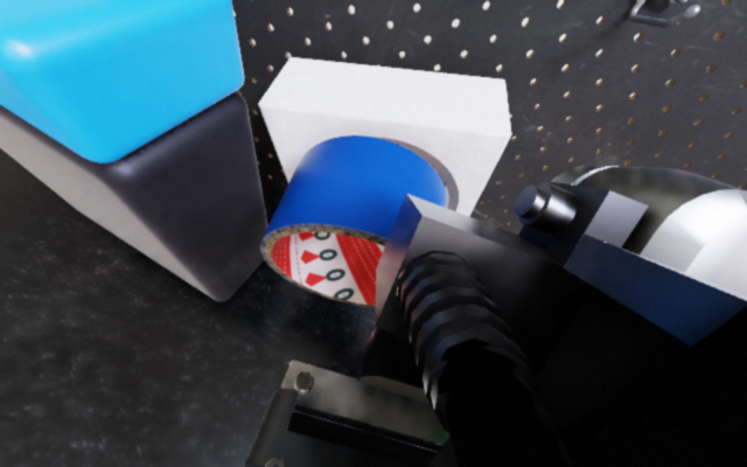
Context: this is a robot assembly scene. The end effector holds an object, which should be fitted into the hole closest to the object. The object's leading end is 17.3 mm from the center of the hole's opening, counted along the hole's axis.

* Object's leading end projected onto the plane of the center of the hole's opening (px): (375, 176)

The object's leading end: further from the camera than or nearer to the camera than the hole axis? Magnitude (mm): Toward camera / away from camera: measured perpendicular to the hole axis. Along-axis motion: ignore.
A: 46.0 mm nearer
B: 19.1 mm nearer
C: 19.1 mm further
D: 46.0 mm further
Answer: B

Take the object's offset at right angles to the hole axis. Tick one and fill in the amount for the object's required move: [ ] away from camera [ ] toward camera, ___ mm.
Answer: Away from camera, 19.1 mm
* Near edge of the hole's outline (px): (394, 148)
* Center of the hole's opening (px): (381, 198)
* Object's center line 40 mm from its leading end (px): (353, 261)

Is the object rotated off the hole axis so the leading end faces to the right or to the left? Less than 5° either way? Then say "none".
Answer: none

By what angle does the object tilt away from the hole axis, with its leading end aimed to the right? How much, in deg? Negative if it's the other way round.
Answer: 0
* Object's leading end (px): (369, 198)
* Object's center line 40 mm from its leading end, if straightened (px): (353, 262)
